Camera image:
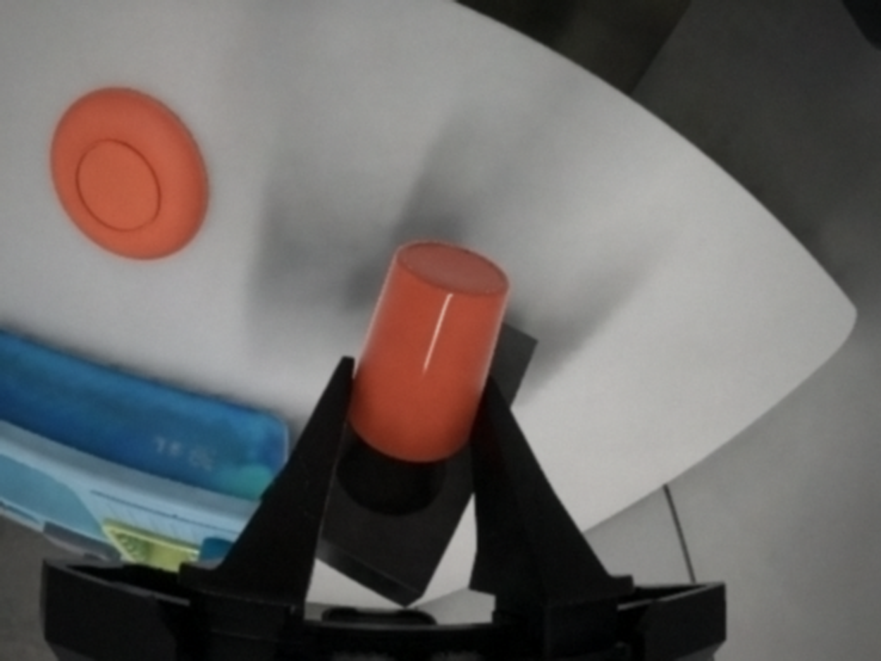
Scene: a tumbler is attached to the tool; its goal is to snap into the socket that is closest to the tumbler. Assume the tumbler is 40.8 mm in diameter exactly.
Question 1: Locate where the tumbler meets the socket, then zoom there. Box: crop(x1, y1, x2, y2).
crop(250, 200, 610, 560)
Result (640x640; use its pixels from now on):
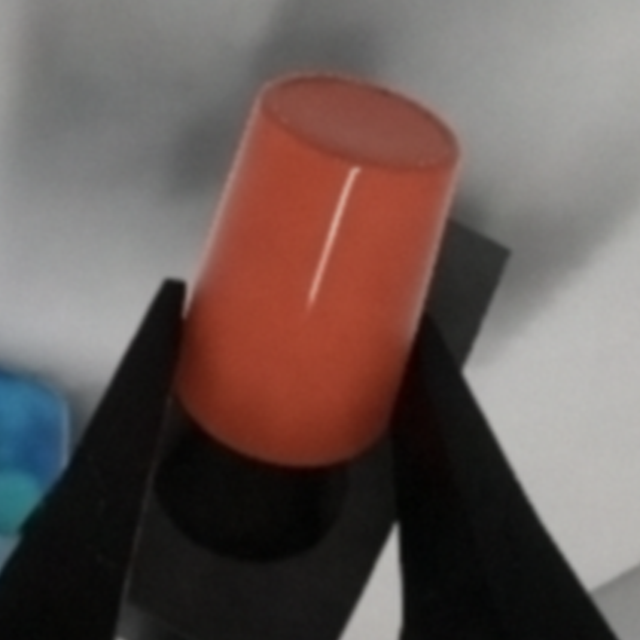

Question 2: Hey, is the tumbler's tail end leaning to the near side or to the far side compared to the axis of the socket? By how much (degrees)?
11 degrees to the far side

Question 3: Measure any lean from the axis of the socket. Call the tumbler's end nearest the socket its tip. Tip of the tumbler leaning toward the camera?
Yes

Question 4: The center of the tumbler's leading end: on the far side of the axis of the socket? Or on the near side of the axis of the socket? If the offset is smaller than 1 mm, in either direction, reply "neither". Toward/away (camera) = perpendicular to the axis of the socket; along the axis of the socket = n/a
far side

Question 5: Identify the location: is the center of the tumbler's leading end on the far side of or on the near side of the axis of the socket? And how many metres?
0.005 m to the far side
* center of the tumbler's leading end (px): (283, 379)
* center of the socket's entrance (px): (250, 467)
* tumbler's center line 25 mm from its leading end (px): (316, 271)
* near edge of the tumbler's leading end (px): (251, 458)
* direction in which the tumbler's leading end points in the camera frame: [-0.25, 0.81, 0.52]
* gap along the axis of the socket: 0.027 m
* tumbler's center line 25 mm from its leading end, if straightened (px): (317, 293)
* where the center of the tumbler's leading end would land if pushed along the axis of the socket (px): (256, 448)
